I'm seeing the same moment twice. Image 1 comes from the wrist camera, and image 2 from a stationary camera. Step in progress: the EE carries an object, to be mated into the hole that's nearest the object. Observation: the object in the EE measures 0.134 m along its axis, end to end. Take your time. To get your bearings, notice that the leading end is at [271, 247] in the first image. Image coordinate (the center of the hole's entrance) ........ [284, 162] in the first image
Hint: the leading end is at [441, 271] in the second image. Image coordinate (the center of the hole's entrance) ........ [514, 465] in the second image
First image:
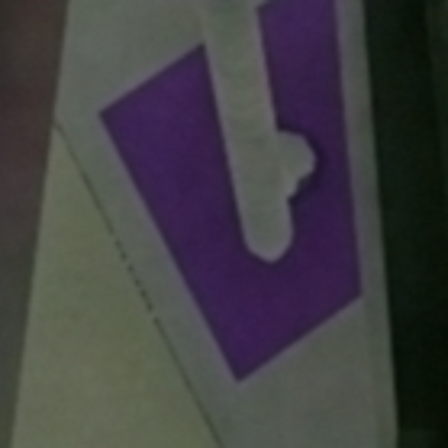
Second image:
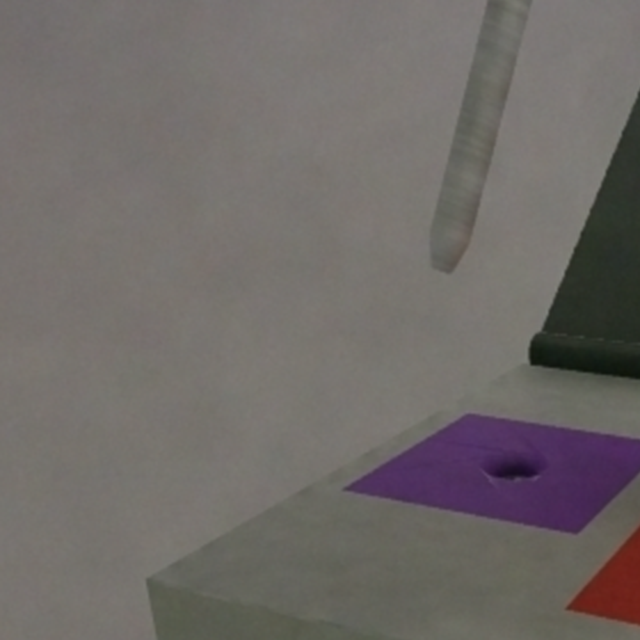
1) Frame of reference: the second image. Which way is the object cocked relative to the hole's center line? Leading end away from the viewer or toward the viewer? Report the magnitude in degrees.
toward, 11 deg
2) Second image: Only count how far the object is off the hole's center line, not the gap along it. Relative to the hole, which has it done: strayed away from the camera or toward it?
toward
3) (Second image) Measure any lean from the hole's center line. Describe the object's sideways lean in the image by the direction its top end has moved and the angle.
Right, 17°
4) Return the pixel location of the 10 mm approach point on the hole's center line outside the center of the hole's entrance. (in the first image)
[278, 156]
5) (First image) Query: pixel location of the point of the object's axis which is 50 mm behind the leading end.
[228, 18]
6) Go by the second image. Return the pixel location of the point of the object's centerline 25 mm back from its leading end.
[493, 65]
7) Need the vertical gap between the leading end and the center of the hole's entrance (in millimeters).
28.1 mm
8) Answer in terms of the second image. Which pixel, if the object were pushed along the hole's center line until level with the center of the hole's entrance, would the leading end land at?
[452, 481]
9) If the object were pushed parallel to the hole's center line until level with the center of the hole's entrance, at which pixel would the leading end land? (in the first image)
[287, 254]
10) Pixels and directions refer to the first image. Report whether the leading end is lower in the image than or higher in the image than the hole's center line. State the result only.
lower
